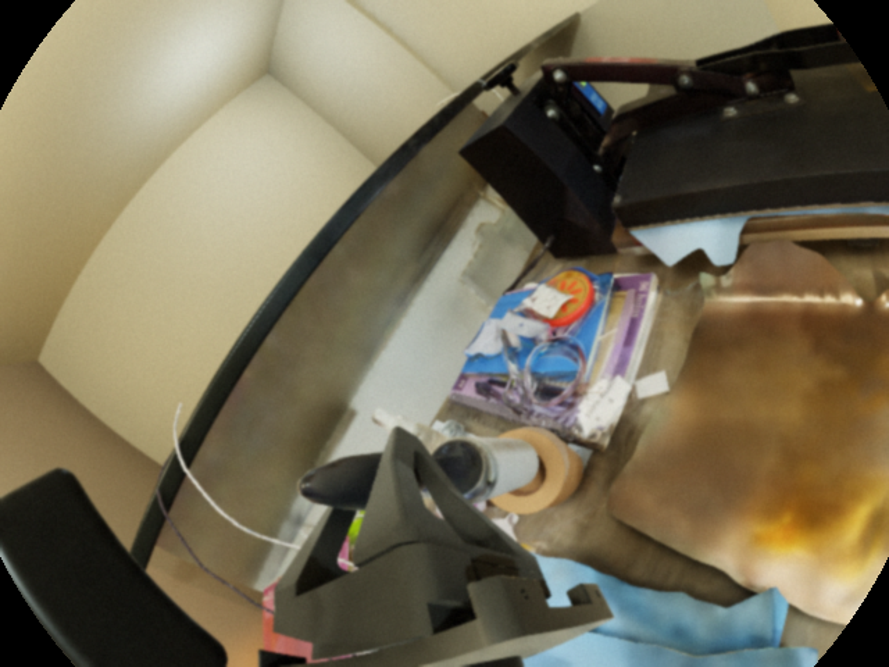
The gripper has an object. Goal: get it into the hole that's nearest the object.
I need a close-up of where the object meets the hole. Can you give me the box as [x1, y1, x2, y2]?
[410, 380, 560, 530]
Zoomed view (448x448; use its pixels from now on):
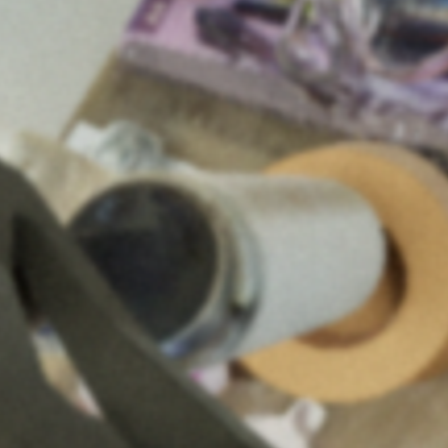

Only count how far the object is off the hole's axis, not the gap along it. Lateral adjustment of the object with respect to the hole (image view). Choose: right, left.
Right

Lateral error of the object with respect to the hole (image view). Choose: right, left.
Left

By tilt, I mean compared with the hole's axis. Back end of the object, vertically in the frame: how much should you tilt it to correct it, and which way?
6°, down

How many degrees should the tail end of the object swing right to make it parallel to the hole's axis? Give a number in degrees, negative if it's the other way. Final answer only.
4

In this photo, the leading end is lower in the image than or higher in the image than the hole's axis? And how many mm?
higher, 9.3 mm

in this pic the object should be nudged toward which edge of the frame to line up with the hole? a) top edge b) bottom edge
b
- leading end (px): (312, 250)
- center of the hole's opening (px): (331, 279)
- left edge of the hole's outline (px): (258, 276)
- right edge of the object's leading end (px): (386, 251)
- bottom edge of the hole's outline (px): (330, 351)
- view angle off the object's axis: 17 deg
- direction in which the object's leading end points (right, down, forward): [0.48, 0.29, 0.83]

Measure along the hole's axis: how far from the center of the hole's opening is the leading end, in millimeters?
Unclear from this far: probably 0 to 30 mm. A closer look would help.
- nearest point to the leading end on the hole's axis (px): (325, 283)
